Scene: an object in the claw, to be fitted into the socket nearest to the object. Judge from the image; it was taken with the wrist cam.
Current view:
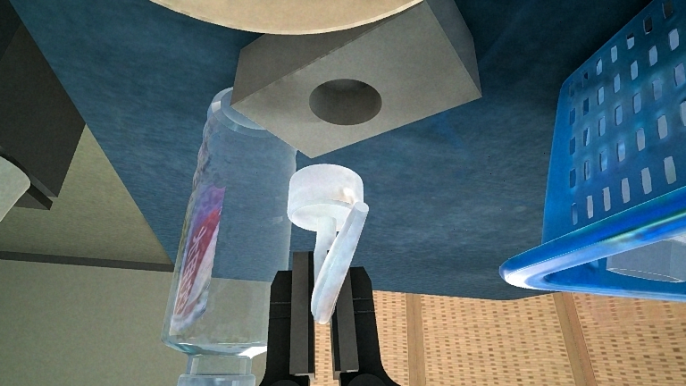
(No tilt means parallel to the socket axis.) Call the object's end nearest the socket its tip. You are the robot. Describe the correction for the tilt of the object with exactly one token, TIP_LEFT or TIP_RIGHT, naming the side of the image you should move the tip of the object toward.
TIP_RIGHT

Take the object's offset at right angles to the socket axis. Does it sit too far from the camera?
Yes.

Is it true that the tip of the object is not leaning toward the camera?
Yes

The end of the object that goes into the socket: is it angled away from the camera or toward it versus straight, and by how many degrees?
Away from the camera, 4.4°

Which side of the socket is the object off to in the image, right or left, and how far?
Left, 7 mm

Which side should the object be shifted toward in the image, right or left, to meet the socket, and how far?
Right, 7 mm

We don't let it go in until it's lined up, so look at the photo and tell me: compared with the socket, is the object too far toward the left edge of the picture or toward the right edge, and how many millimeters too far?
Toward the left edge, 7 mm
